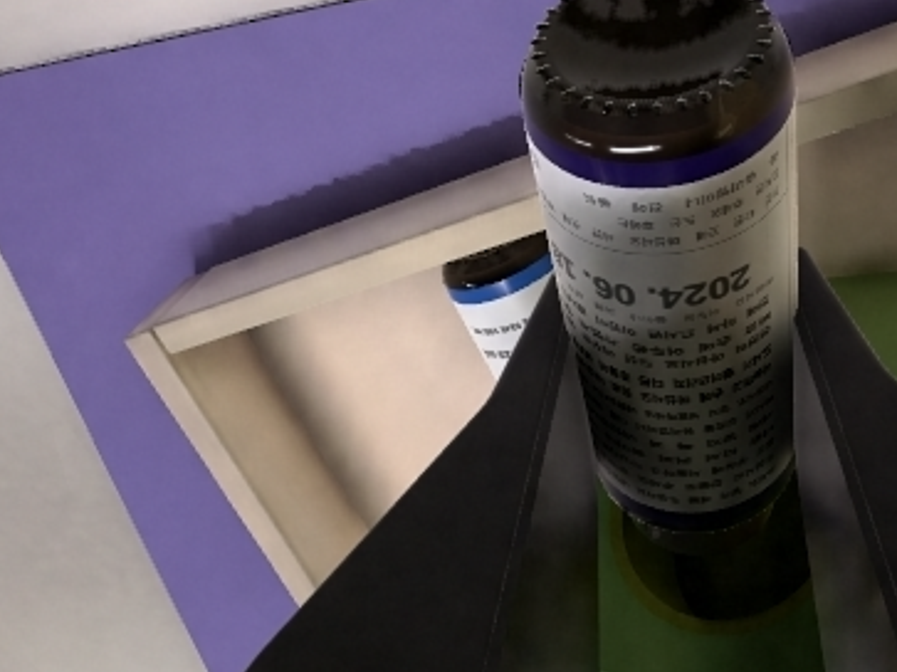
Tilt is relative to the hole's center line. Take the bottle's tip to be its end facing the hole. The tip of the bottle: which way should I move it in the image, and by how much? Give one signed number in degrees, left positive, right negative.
-18°

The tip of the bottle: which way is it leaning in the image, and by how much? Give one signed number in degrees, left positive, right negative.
18°

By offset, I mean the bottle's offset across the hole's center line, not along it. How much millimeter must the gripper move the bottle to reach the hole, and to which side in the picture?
0.9 mm to the right

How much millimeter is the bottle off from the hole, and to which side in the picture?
0.9 mm to the left

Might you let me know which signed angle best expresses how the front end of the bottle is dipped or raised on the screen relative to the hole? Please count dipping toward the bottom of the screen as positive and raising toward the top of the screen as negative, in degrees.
+15°

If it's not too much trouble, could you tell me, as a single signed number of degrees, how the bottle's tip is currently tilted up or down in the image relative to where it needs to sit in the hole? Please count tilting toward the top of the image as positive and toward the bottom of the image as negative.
-15°
